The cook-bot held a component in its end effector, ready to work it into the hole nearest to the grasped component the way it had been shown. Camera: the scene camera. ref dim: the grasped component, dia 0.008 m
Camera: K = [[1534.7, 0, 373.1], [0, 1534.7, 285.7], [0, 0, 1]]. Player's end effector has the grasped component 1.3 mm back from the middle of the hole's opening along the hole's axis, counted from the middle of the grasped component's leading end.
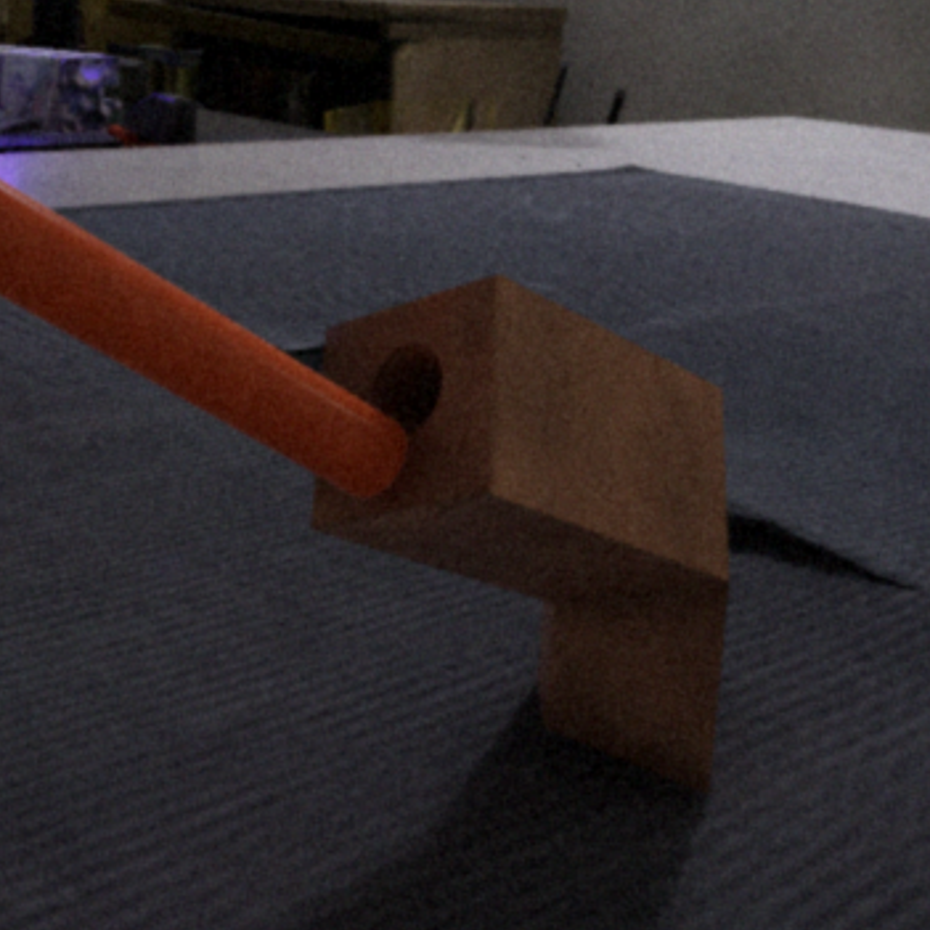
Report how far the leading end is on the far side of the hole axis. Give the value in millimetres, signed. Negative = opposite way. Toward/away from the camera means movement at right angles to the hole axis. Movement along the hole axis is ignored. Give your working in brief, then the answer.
Leading end at (377, 460), hole at (405, 389)
Gap along the axis ≈ 1.3 mm
Pushed straight in, it lands at (387, 463)
Its miss has a component of 9.9 px nearer to the camera
Scale that way ≈ 7.2 px/mm
Offset = 9.9 / 7.2 = 1.4 mm
Final answer: -1.4

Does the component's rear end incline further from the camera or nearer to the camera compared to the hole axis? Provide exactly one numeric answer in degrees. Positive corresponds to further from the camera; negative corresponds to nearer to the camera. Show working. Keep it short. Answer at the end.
If it were straight, the component would be seen about 47° from end-on
It's seen about 55° from end-on
Its rear end leans 55 - 47 = 8° further from the camera, so its leading end points nearer to the camera
Final answer: 8

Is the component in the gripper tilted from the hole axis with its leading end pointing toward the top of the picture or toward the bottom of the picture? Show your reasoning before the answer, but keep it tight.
Leading end at (377, 460)
30 mm back along its center line: (124, 311)
If it were straight, that would be at (124, 368)
The difference has a component of 53.3 px toward the top of the picture
At about 12.13 px/mm, that's 53.3 / 12.13 = 4.4 mm
Its rear end leans asin(4.4 / 30) = 8° that way, so its leading end points toward the bottom of the picture
Final answer: Down
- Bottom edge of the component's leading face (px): (357, 498)
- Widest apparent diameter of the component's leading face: 85 px
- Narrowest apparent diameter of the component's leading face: 48 px
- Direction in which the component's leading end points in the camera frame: [0.71, 0.48, 0.52]
